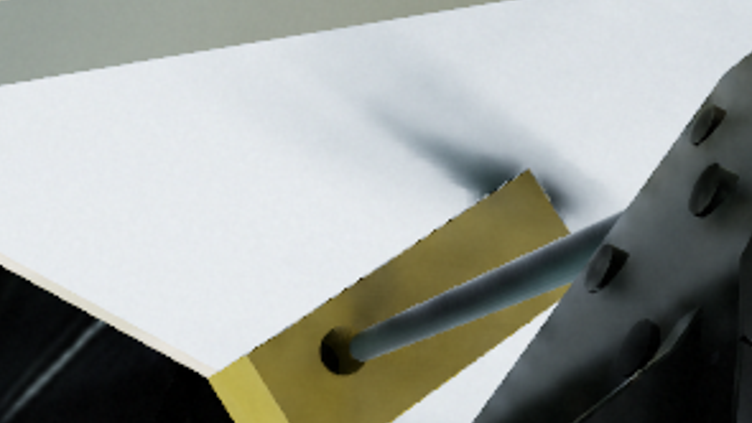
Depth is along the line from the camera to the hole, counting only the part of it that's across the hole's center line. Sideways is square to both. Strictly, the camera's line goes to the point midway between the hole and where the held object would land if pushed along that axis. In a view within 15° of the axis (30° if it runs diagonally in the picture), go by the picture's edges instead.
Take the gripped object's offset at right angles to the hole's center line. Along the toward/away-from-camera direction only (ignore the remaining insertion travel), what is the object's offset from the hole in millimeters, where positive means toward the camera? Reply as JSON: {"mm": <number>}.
{"mm": -2.1}
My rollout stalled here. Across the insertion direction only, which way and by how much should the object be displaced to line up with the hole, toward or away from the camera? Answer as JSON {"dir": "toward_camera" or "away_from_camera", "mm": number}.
{"dir": "toward_camera", "mm": 2.1}
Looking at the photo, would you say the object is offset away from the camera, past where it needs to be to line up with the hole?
Yes
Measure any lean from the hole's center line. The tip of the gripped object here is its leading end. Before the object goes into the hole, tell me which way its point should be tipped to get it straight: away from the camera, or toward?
Away
